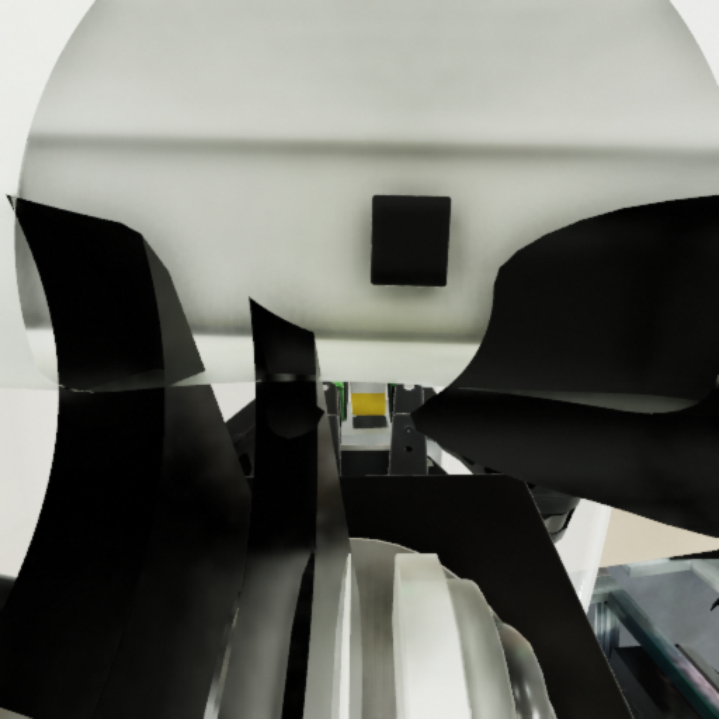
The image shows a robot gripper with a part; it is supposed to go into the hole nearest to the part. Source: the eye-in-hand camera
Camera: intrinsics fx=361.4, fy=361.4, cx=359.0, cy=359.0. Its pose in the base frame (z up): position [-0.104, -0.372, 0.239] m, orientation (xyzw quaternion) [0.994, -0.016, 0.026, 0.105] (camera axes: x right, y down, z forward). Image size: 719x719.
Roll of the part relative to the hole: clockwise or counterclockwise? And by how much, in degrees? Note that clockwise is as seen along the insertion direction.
5° clockwise
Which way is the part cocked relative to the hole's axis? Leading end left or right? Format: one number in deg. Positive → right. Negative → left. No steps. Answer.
0
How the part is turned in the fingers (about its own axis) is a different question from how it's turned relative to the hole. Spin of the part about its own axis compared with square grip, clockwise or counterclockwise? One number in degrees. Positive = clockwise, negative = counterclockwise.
1
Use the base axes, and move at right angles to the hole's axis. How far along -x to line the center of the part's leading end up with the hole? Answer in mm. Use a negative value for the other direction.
-0.8
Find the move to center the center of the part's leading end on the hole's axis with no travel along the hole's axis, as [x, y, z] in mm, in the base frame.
[0.8, 0.0, -5.8]
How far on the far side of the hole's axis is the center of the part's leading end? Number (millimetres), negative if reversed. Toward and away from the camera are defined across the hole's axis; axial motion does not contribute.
-5.8
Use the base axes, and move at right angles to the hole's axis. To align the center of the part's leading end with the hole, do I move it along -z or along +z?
-z
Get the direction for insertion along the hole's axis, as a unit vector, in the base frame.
[0.00, -1.00, 0.00]
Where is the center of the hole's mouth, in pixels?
(369, 421)
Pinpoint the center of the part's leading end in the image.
(368, 415)
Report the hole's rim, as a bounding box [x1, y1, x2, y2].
[352, 415, 389, 429]
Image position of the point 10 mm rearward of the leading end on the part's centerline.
(368, 397)
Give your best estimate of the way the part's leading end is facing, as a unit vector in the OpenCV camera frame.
[0.02, 0.99, 0.12]
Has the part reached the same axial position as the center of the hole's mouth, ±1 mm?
no
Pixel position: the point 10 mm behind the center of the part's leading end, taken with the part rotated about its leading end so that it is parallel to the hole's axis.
(368, 398)
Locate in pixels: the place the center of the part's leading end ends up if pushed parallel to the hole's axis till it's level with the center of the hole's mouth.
(369, 425)
